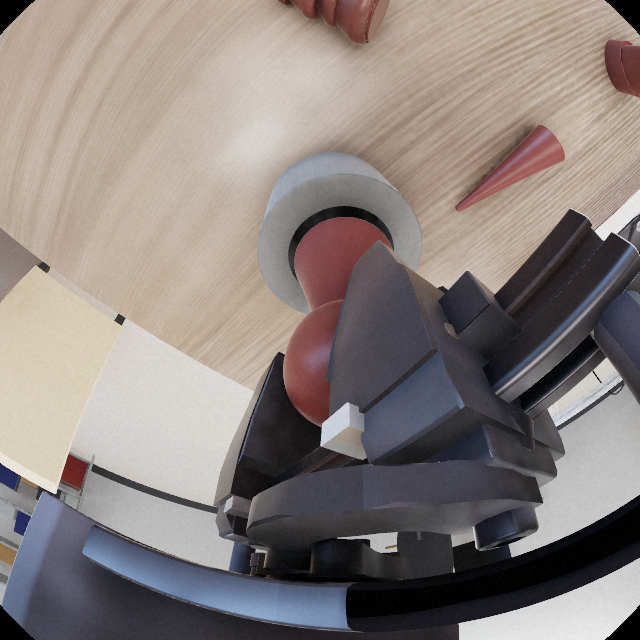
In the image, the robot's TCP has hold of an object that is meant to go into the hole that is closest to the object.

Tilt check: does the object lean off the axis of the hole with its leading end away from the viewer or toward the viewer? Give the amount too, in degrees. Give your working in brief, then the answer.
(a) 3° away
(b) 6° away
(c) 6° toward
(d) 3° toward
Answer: If it were straight, the object would be seen about 31° from end-on
It's seen about 28° from end-on
Its tail end leans 31 - 28 = 3° toward the viewer, so its leading end points away from the viewer
Final answer: a
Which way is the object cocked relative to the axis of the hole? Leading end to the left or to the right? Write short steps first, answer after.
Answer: Leading end at (344, 261)
10 mm back along its center line: (345, 274)
If it were straight, that would be at (347, 275)
The difference has a component of 1.7 px to the left
At about 2.74 px/mm, that's 1.7 / 2.74 = 0.6 mm
Its tail end leans asin(0.6 / 10) = 3° that way, so its leading end points to the right
Final answer: right
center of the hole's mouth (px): (342, 256)
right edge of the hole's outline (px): (393, 245)
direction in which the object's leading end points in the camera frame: [0.02, -0.63, 0.78]
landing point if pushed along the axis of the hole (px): (343, 256)
